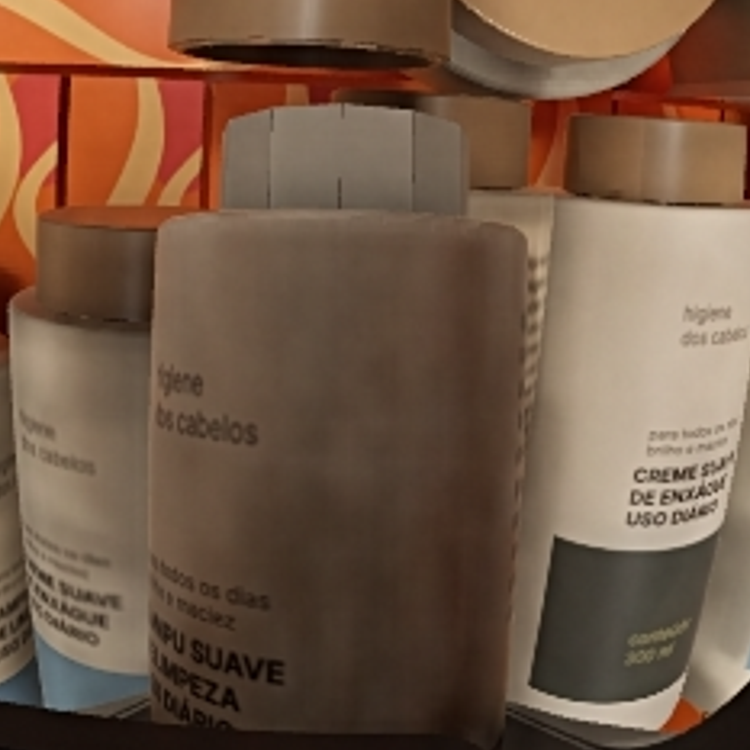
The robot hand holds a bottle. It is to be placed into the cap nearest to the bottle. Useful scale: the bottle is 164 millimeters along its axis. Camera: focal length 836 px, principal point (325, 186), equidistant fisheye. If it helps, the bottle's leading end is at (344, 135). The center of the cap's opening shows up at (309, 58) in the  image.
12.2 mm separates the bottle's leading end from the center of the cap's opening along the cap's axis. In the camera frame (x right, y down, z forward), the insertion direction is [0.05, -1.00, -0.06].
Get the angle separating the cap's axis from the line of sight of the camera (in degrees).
84.9

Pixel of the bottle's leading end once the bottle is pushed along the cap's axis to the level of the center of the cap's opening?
(348, 60)

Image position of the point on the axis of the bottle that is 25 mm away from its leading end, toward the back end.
(340, 291)

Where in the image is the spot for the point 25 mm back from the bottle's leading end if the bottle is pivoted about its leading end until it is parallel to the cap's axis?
(337, 288)

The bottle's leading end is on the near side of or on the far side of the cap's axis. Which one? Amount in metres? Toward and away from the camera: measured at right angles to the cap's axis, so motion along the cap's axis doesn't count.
Unclear from this view: probably between 0.013 m to the near side and 0.011 m to the far side. A closer look or another angle would help.

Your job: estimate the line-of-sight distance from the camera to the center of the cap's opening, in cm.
13.5 cm

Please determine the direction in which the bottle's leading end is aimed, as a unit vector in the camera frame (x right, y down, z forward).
[0.03, -0.99, 0.16]

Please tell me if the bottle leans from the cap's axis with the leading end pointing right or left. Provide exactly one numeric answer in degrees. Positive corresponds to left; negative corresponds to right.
1.0

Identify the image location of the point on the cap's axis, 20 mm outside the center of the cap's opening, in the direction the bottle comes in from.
(303, 181)

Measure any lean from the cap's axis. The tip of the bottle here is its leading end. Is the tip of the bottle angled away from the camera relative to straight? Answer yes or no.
yes
